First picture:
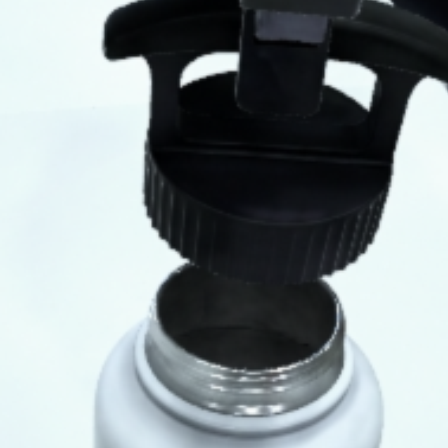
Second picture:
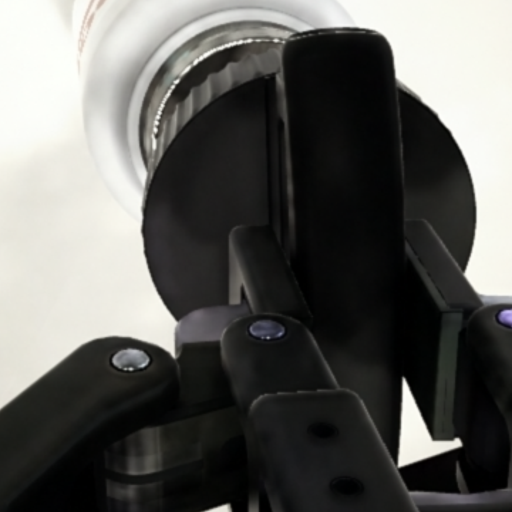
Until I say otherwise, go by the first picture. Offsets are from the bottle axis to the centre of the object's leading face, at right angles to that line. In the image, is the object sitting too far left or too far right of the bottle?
Right
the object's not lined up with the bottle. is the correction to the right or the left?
to the left
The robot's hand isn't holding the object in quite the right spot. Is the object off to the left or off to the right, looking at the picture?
It's off to the right.
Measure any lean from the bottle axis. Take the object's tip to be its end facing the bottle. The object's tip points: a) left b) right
a
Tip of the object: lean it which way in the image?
Right
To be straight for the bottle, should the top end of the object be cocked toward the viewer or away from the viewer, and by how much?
Away from the viewer, 5.7°
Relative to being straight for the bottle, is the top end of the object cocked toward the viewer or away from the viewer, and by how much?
Toward the viewer, 5.7°
